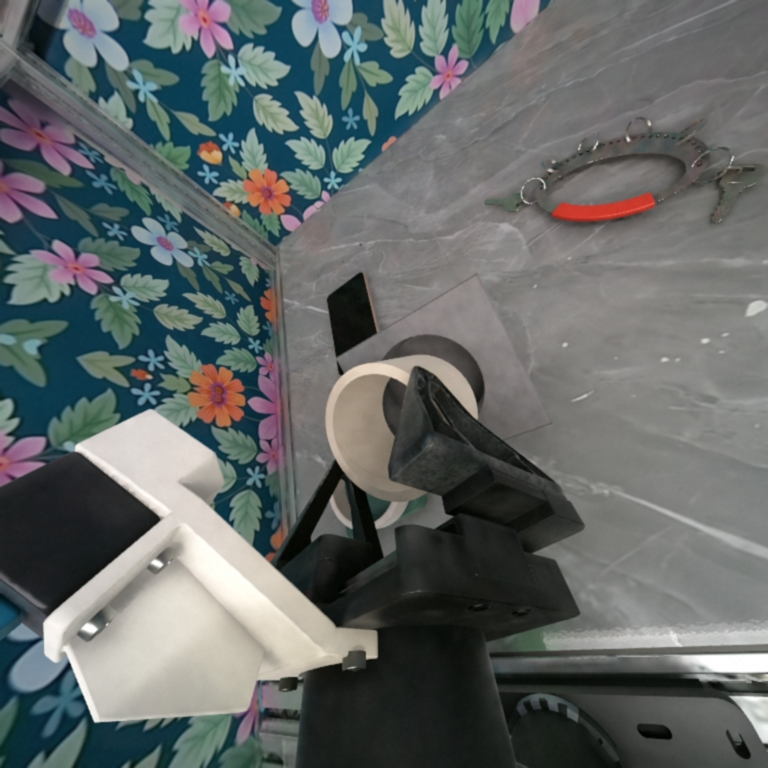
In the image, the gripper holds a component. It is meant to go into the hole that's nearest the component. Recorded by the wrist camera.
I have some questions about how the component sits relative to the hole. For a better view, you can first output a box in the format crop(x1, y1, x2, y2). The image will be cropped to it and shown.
crop(330, 310, 540, 520)
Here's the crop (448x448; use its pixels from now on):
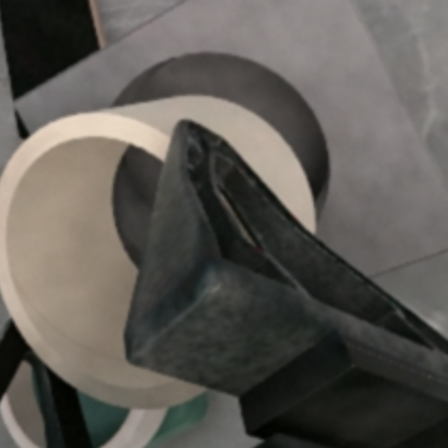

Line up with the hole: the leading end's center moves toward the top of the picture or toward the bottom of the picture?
up

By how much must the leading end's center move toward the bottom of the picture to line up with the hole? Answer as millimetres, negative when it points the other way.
-11.8

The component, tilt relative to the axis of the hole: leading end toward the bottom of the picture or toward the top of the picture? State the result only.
down

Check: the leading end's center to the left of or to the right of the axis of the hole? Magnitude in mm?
left, 0.8 mm

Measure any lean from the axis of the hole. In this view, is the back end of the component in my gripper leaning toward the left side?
Yes

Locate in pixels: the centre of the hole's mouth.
x=206, y=170

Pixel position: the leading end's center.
x=196, y=212

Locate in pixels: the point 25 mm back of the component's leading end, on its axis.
x=162, y=231

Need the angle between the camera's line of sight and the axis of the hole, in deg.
18°

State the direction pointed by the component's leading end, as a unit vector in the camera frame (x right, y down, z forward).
[0.52, -0.16, 0.84]

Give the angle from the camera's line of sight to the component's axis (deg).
28°

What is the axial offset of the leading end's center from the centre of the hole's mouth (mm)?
12.1 mm

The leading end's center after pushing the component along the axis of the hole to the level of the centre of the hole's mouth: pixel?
x=202, y=201

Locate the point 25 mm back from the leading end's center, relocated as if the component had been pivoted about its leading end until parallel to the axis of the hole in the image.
x=179, y=237

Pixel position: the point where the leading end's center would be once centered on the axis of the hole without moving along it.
x=199, y=179

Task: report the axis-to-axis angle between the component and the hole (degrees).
13°
